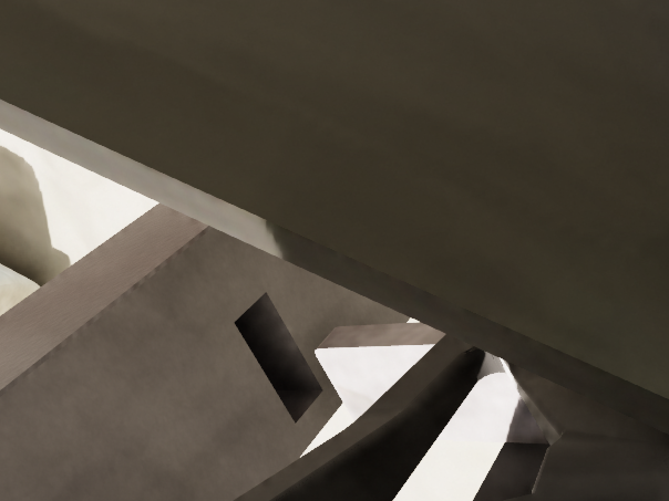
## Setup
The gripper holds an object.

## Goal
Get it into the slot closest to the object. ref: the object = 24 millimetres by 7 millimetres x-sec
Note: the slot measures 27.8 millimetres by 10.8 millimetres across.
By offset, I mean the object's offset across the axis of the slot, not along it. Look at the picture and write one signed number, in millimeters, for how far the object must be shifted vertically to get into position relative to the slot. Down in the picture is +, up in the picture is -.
-5.5 mm

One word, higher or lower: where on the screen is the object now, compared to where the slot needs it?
lower

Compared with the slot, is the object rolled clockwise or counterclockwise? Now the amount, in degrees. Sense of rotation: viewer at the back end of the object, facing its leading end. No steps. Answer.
Counterclockwise, 1 degree

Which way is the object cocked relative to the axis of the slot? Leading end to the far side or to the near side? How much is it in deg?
Far side, 1 degree

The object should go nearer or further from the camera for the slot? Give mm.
Nearer, 2.4 mm.

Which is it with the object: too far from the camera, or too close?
Too far from the camera, 2.4 mm.

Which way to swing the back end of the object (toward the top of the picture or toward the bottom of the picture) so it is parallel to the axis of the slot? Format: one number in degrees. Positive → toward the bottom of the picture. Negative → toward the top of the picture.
0

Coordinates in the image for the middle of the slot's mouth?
[280, 358]

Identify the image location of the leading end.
[347, 382]

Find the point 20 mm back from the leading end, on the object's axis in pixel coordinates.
[423, 382]

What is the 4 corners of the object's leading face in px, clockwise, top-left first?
[331, 327], [380, 413], [363, 436], [312, 349]

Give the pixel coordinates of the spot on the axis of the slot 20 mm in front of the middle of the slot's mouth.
[350, 355]

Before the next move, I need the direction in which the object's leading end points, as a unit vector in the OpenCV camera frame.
[-0.85, 0.10, 0.52]

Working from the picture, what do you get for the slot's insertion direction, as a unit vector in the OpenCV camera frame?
[-0.85, 0.10, 0.51]

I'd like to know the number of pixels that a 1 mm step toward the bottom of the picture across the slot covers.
4.6

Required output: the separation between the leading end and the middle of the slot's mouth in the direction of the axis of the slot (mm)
17.2 mm

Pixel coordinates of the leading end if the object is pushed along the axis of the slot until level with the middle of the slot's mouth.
[288, 383]
